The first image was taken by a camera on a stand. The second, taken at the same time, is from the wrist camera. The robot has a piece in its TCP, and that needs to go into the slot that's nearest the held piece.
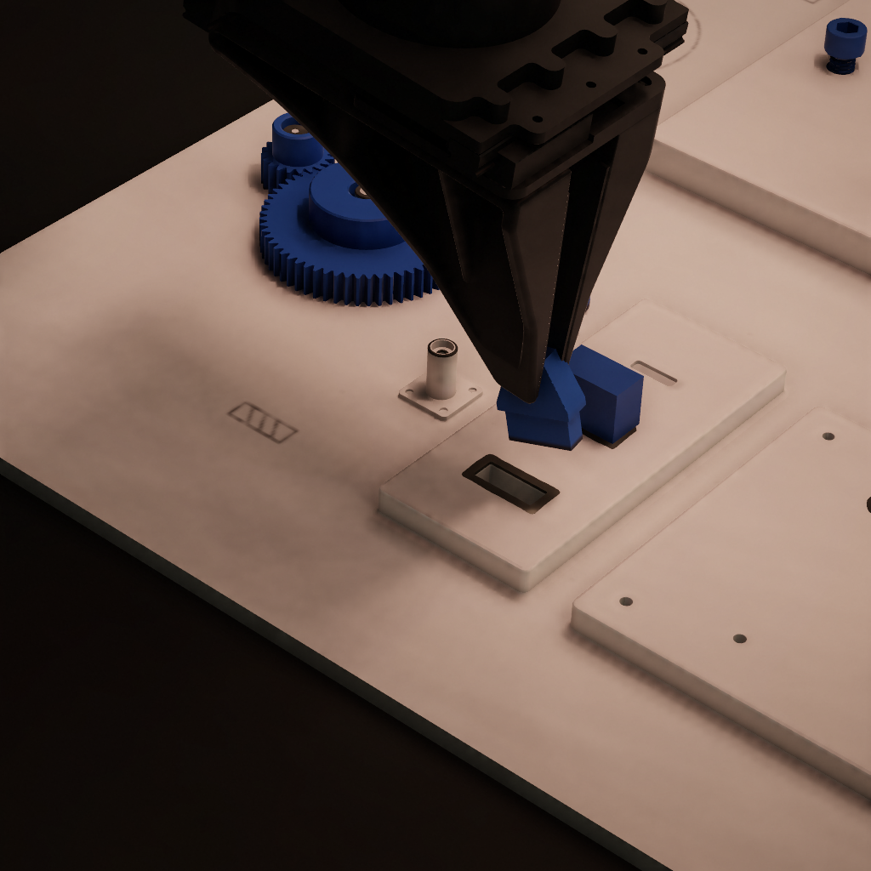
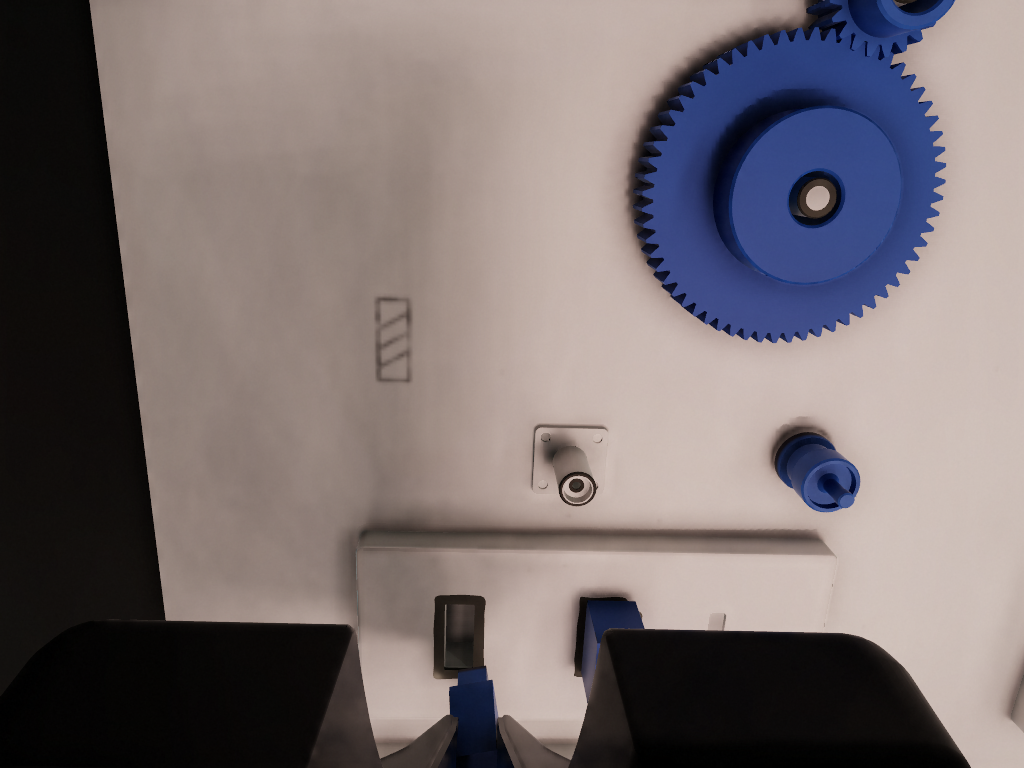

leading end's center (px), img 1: (545, 439)
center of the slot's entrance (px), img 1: (510, 483)
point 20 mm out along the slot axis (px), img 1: (514, 423)
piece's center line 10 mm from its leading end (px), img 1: (541, 406)
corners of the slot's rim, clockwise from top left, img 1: (472, 474), (490, 460), (548, 492), (530, 505)
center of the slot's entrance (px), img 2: (459, 637)
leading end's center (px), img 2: (478, 705)
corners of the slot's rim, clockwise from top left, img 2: (444, 603), (475, 604), (473, 670), (443, 670)
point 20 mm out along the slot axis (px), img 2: (456, 695)
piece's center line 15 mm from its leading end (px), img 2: (477, 743)
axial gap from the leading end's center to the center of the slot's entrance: 15.3 mm
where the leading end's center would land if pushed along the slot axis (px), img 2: (478, 660)
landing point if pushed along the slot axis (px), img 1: (542, 485)

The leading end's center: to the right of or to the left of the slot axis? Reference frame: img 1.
right

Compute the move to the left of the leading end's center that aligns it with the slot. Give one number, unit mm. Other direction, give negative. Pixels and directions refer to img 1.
8.5

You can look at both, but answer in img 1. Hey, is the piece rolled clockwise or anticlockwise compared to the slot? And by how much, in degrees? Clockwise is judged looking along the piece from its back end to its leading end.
10 deg anticlockwise

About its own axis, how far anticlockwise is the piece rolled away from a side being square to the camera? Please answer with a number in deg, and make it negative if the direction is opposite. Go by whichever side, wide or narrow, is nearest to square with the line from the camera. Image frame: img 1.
-32

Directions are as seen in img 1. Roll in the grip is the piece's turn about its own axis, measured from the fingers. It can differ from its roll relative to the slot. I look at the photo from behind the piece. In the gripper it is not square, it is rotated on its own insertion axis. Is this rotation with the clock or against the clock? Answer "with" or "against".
against

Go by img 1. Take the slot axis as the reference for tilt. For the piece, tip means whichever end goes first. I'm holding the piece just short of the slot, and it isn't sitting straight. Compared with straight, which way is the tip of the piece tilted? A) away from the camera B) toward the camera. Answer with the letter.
B

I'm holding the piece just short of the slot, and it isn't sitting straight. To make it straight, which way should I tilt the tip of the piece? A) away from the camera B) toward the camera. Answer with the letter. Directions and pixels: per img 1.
A

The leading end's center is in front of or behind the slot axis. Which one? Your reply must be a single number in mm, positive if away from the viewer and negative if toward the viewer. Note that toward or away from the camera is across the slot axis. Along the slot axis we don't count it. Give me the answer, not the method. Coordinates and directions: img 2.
6.7

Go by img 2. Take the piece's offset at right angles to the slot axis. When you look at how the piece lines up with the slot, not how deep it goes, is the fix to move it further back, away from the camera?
No
